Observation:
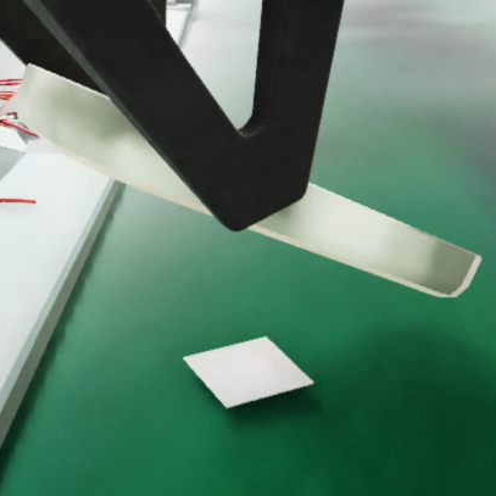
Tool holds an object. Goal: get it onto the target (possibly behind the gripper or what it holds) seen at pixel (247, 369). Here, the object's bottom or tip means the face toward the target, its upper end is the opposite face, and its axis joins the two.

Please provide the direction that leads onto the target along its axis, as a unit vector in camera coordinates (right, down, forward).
[0.01, 0.89, 0.46]
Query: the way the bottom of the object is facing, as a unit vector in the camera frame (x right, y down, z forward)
[-0.39, 0.91, 0.18]
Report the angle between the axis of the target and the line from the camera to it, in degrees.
56
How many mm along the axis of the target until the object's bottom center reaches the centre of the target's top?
38.8 mm
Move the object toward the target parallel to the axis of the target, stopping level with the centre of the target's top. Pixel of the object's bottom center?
(249,372)
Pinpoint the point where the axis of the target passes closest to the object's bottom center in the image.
(246,213)
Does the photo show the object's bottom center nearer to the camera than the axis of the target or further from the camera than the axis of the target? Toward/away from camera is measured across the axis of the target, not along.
Nearer
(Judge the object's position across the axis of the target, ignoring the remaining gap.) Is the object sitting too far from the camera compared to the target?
No
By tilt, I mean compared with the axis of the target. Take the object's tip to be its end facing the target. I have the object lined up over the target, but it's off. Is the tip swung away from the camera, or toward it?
Toward the camera.
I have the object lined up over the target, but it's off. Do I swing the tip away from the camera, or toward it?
Away from the camera.
